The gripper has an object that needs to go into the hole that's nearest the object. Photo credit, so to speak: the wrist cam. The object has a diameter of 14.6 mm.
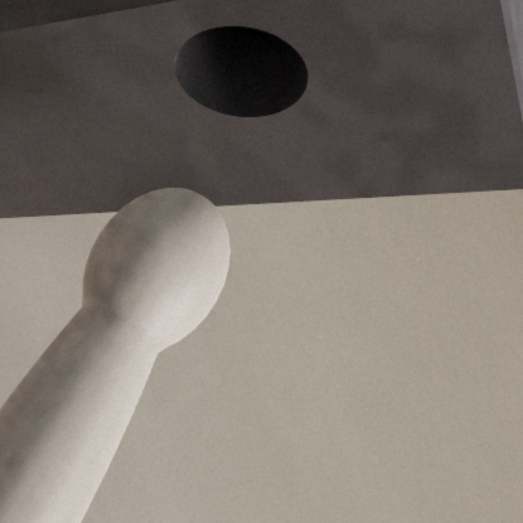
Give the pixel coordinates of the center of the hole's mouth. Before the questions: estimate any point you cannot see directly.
[239, 74]
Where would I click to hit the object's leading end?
[199, 198]
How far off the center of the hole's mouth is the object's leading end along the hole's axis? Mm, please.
17 mm
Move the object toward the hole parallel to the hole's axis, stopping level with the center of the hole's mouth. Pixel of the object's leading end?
[227, 85]
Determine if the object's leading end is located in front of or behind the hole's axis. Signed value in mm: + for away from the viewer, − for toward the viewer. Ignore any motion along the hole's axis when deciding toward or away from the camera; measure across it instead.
2
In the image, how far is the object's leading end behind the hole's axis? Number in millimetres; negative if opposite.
2
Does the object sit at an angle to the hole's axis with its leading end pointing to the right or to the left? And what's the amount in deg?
Right, 16°
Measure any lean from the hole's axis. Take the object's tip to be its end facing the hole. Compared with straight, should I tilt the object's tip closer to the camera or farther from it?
Farther from the camera.
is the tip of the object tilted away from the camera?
no
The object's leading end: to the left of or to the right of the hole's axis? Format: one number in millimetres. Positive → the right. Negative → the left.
-1
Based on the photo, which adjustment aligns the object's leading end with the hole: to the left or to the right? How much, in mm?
Right, 1 mm
